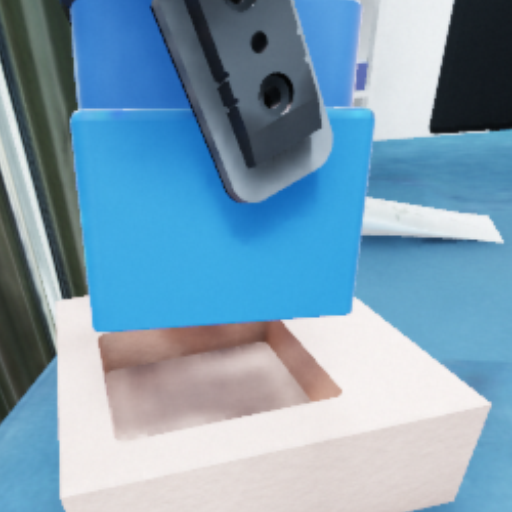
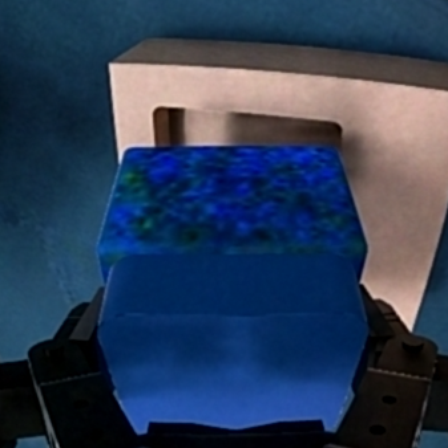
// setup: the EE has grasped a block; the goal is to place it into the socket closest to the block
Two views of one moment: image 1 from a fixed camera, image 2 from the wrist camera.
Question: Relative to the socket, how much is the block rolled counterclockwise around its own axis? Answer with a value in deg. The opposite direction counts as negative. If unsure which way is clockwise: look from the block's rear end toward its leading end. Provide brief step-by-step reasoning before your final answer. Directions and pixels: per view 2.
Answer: Across its leading end, its midline runs from (134, 228) to (327, 227)
Matched to the socket, that would run from (134, 229) to (328, 226)
So it's rolled about 1° clockwise
Answer: -1

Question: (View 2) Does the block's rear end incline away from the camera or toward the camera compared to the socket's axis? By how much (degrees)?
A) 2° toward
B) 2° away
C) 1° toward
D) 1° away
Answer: B

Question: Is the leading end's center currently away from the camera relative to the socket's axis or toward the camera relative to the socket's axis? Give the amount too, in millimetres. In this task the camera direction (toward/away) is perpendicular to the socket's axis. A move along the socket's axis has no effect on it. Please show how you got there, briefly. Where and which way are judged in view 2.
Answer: View 2: leading end at (231, 228), socket at (243, 197)
View 1: leading end at (200, 302), socket at (203, 360)
Let g be the gap along the axis, d the offset away from view 2's camera, and s the offset to the right in view 2
s ≈ 0.1 mm
In view 2 it looks 11.1 mm out along the axis: 0.54 g + 0.84 d = 11.1
In view 1 it looks 17.2 mm out along the axis: 0.86 g - 0.05 d + 0.5 s = 17.2
Solving: g = 20.0 mm, d = 0.4 mm
Answer: away, 0.4 mm

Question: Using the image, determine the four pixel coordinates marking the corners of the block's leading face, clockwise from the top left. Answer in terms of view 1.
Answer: (89, 293), (267, 282), (357, 314), (93, 334)

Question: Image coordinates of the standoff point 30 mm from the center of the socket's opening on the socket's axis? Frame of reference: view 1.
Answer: (197, 268)

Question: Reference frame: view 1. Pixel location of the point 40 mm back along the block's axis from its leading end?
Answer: (198, 144)

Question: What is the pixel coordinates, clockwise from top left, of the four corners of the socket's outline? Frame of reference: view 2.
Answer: (151, 105), (343, 122), (324, 278), (164, 256)

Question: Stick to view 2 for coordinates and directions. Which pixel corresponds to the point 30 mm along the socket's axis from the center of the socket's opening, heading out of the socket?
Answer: (224, 245)

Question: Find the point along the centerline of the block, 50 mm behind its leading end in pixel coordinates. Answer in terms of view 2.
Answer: (232, 354)

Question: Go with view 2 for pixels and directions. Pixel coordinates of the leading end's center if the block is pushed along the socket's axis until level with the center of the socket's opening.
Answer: (243, 197)

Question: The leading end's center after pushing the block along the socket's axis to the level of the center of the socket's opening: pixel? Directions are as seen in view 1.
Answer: (204, 360)
